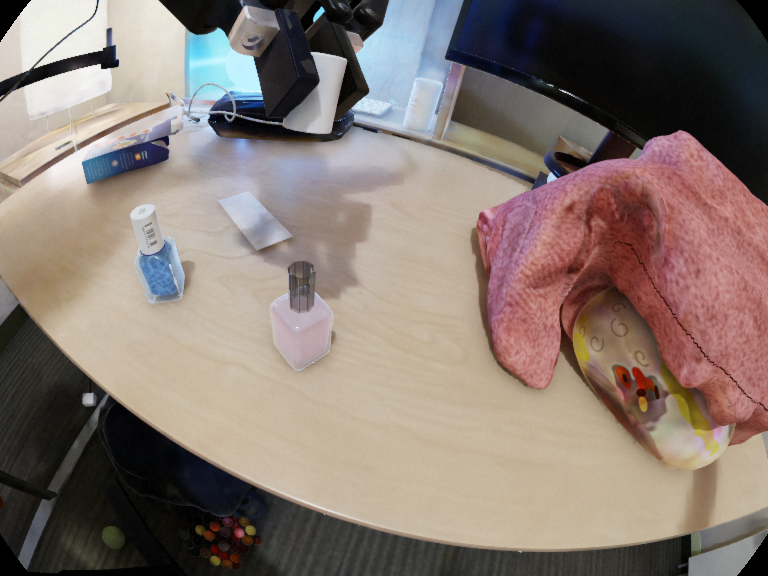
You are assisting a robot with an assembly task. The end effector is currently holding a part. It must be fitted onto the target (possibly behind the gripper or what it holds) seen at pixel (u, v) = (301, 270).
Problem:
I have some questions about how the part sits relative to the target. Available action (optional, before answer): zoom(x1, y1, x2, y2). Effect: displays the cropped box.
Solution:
zoom(160, 0, 530, 370)
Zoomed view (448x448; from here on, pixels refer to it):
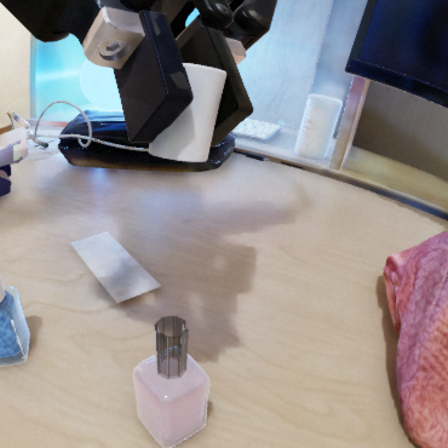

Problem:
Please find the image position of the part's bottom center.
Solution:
(177, 155)

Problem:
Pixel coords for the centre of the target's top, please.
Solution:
(171, 327)

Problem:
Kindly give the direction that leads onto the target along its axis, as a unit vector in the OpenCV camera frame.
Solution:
[-0.19, 0.70, 0.69]

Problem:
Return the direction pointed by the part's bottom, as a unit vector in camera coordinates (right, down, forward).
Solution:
[-0.25, 0.78, 0.57]

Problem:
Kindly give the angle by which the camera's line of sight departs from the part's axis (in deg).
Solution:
81°

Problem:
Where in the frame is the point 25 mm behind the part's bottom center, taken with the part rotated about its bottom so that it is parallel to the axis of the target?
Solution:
(187, 74)

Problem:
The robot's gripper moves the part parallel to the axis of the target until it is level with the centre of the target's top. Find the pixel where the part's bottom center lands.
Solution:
(169, 319)

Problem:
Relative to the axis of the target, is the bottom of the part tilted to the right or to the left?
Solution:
left

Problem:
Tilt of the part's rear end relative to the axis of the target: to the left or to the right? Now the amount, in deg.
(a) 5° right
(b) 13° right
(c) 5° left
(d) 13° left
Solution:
a

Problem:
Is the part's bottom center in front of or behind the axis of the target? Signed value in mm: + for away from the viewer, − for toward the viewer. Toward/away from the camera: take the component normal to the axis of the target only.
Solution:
4.3

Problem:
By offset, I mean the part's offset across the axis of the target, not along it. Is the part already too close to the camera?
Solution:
No

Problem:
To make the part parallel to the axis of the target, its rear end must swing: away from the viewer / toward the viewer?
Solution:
toward
